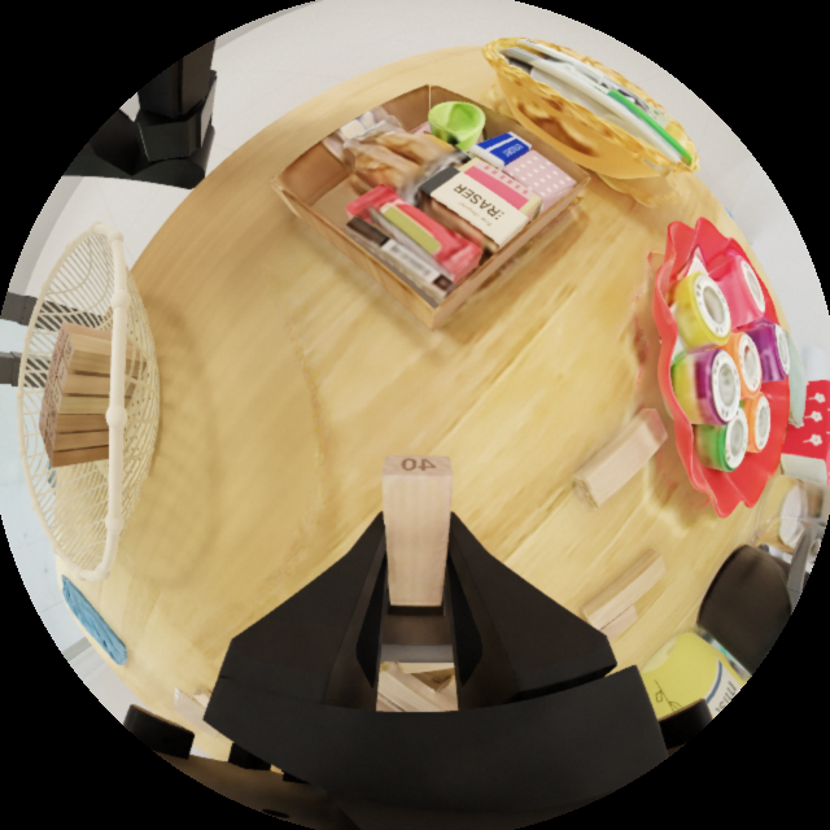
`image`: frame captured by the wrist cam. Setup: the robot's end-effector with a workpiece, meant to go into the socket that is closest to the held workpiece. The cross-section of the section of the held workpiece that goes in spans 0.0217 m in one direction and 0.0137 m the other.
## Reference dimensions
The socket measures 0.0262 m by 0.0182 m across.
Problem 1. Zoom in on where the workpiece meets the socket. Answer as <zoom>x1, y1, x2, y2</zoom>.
<zoom>300, 430, 520, 650</zoom>
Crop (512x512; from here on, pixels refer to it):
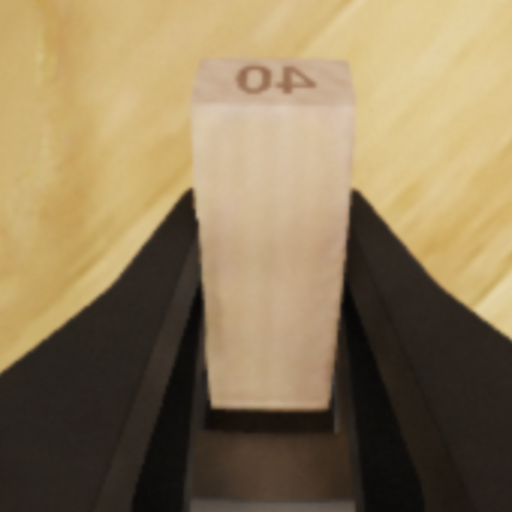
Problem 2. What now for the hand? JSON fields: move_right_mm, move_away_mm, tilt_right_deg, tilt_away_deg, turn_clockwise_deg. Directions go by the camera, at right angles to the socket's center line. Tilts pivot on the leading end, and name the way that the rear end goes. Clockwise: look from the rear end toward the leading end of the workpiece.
{"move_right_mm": -0.1, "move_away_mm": -0.1, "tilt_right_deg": 0, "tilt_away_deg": -7, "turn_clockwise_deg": 0}
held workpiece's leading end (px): (270, 383)
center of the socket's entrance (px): (269, 393)
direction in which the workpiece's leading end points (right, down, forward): [-0.01, 0.95, 0.31]
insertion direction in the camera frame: [0.00, 0.91, 0.42]
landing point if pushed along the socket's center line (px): (270, 393)
